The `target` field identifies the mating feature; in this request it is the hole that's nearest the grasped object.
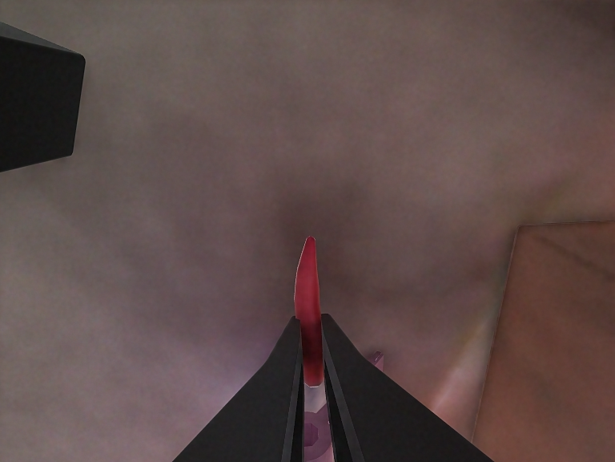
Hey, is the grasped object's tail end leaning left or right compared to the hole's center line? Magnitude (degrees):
left, 1 degree
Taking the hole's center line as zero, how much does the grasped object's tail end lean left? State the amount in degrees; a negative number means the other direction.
1
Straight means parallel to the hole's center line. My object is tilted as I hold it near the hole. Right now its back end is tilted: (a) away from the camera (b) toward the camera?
b
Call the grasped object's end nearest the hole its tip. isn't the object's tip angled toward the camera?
no
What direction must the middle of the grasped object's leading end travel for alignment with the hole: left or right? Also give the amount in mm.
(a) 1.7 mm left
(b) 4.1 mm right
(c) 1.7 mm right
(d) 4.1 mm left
d
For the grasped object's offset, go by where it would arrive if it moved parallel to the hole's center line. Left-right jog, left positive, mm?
4.1 mm
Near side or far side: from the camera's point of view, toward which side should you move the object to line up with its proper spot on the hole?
Far side
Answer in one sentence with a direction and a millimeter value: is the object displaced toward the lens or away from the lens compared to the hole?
It is displaced 3.1 mm toward the lens.
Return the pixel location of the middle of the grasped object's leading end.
[314, 383]
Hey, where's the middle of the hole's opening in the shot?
[306, 434]
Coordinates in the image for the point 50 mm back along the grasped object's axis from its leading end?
[306, 267]
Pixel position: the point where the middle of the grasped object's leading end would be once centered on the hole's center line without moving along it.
[302, 377]
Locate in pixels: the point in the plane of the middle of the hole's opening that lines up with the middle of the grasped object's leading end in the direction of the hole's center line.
[316, 440]
